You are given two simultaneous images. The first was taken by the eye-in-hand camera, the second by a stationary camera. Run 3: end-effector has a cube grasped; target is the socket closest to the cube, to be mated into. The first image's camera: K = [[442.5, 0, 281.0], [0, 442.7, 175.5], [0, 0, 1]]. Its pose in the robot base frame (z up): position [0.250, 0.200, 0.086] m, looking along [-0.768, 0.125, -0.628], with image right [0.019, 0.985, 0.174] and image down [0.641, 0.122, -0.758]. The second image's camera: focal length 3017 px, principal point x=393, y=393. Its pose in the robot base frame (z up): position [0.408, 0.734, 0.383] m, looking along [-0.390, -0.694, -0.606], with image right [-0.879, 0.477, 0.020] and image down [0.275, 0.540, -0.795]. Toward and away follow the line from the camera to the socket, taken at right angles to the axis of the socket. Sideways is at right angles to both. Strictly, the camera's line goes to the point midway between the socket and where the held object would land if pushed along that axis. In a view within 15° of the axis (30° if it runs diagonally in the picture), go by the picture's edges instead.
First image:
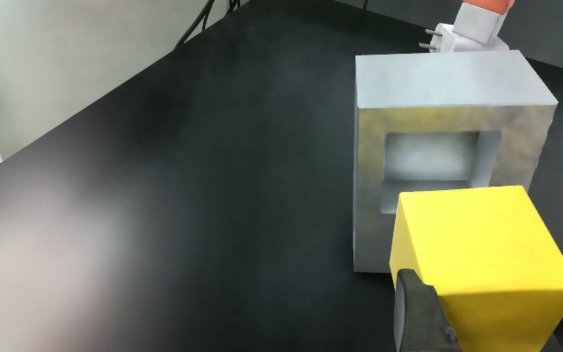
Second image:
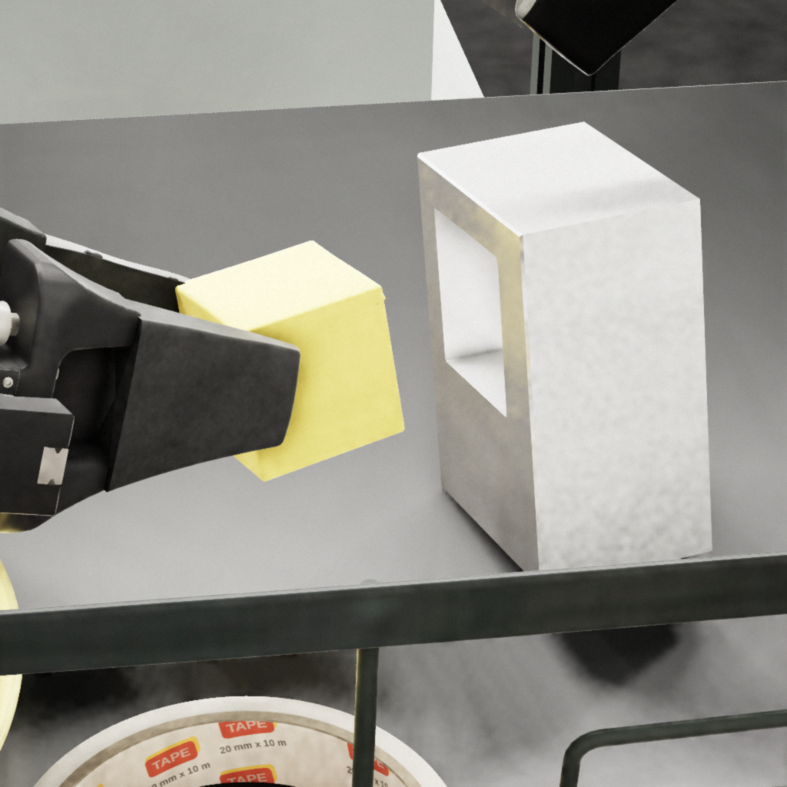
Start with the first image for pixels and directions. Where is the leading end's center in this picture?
x=449, y=226
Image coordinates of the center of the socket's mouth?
x=436, y=175
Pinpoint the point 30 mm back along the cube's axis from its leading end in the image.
x=482, y=315
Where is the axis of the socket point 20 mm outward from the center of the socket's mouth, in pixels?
x=445, y=214
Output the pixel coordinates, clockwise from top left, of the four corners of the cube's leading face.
x=398, y=190, x=524, y=183, x=493, y=258, x=388, y=263
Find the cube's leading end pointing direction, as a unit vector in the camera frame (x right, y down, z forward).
[0.00, -0.68, 0.73]
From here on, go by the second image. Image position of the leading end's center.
x=360, y=333
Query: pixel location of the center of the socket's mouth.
x=470, y=311
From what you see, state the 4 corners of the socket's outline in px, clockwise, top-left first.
x=433, y=206, x=497, y=258, x=507, y=418, x=445, y=360
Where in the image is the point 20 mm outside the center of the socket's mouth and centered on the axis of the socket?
x=384, y=328
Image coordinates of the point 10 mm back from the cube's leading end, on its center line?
x=319, y=348
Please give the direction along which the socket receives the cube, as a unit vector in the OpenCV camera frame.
[0.93, -0.20, 0.29]
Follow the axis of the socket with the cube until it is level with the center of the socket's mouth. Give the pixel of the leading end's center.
x=470, y=310
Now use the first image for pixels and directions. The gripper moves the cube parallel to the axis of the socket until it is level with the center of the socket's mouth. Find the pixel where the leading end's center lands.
x=436, y=175
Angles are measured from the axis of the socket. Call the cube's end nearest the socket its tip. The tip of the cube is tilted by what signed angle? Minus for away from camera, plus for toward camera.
+7°
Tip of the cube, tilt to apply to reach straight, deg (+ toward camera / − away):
-7°
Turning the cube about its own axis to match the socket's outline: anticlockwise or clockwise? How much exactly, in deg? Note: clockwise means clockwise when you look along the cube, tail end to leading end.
anticlockwise, 1 deg
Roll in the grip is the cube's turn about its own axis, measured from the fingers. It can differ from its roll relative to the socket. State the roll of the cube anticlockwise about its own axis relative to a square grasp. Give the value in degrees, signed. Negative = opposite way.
1
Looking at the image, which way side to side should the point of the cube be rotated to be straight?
Right
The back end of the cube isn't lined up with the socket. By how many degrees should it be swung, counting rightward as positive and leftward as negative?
-4°
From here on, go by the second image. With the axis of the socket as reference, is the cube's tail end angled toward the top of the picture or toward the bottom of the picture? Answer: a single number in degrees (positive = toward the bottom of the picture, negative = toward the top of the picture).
7
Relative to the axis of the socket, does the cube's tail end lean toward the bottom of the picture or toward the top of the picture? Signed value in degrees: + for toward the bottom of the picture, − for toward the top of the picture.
7
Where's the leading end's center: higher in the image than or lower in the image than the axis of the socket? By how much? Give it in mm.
0.0 mm
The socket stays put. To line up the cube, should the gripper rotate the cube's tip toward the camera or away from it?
Rotate the tip 4° toward the camera.
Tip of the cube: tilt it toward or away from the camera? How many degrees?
Toward, 4°
